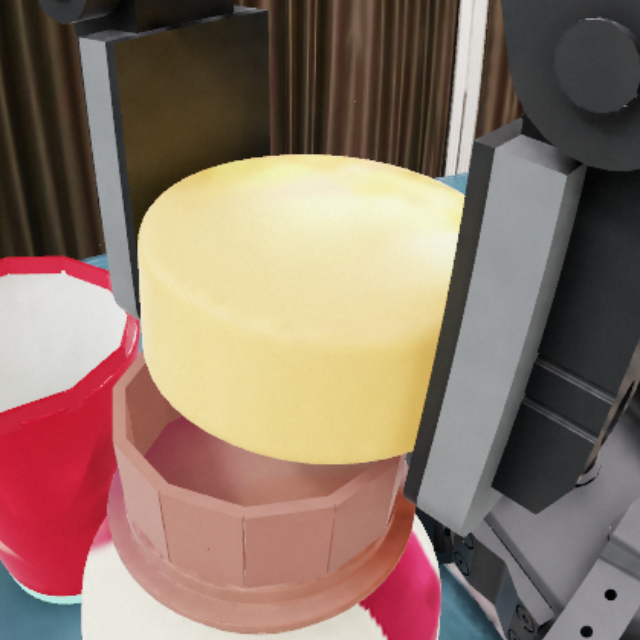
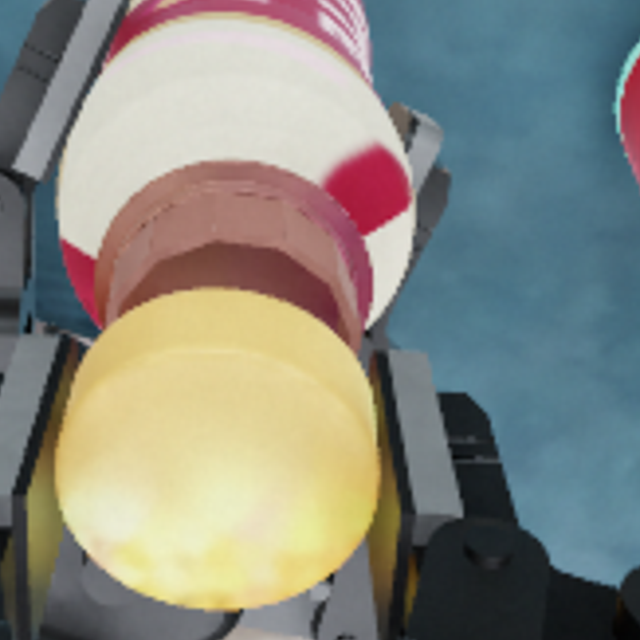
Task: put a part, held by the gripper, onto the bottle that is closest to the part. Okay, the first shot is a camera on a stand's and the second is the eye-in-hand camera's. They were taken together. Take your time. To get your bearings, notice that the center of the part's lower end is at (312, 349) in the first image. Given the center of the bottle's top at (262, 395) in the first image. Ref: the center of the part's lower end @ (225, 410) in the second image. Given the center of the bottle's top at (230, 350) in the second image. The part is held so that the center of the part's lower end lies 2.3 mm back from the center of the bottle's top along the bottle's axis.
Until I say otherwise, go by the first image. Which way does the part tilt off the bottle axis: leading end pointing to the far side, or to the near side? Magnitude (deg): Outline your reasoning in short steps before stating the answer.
Leading end at (312, 349)
10 mm back along its center line: (320, 272)
If it were straight, that would be at (316, 273)
The difference has a component of 1.6 px to the far side
At about 5.1 px/mm, that's 1.6 / 5.1 = 0.3 mm
Its tail end leans asin(0.3 / 10) = 2° that way, so its leading end points to the near side
=> near side, 2°

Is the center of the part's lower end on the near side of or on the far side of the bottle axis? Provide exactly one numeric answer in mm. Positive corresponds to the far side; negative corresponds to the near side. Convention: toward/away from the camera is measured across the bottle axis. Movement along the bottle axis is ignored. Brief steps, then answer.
The first image: leading end at (312, 349), bottle at (262, 395)
The second image: leading end at (225, 410), bottle at (230, 350)
Let g be the gap along the axis, d the offset away from the first image's camera, and s the offset to the right in the first image
s ≈ 5.3 mm
In the first image it looks 5.2 mm out along the axis: 0.74 g + 0.67 d - 0.03 s = 5.2
In the second image it looks -0.3 mm across the axis (right is positive): 0.67 d - 0.75 s = -0.3
Solving: g = 2.3 mm, d = 5.5 mm
=> 5.5

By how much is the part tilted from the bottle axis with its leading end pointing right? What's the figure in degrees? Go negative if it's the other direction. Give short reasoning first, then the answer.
Leading end at (312, 349)
10 mm back along its center line: (320, 272)
If it were straight, that would be at (316, 273)
The difference has a component of 3.4 px right
At about 9.59 px/mm, that's 3.4 / 9.59 = 0.4 mm
Its tail end leans asin(0.4 / 10) = 2° that way, so its leading end points left
=> -2
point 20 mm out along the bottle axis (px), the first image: (263, 232)
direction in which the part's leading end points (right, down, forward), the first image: [0.00, 0.82, 0.57]
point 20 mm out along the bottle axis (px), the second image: (226, 437)
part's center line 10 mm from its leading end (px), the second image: (222, 457)
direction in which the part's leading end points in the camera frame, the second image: [0.01, -0.47, 0.88]
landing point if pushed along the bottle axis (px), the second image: (225, 401)
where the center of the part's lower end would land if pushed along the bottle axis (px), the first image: (311, 365)
